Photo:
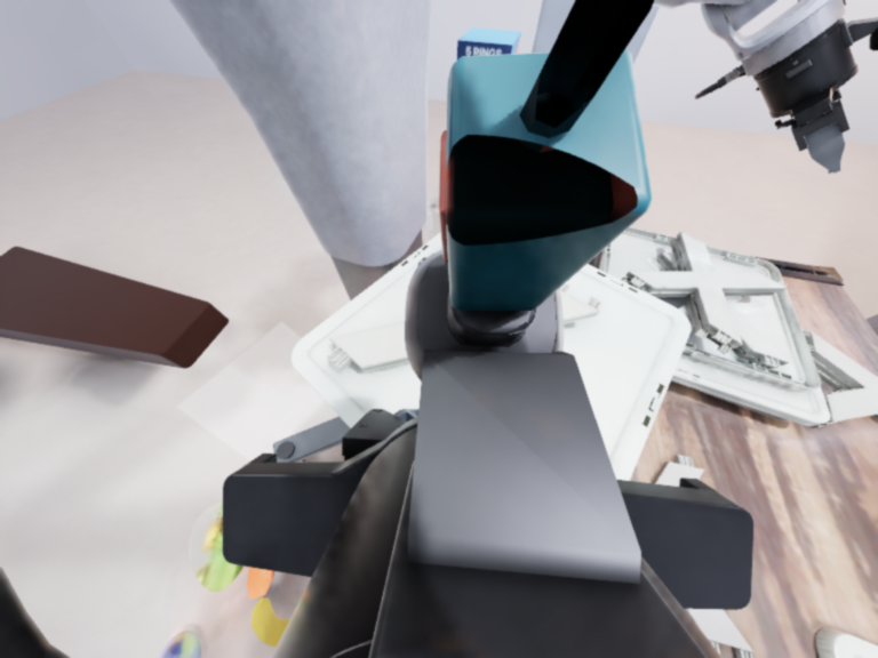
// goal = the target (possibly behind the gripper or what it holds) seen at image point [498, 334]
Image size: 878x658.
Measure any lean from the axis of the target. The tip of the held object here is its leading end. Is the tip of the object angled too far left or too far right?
Too far right
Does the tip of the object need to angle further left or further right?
Further left
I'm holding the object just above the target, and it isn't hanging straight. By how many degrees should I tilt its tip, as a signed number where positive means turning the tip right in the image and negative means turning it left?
-3°
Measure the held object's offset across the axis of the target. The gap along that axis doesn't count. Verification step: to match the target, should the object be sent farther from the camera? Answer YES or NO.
YES
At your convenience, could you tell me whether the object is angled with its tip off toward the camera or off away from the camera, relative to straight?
Away
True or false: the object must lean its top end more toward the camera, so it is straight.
False
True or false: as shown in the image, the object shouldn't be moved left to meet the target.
True
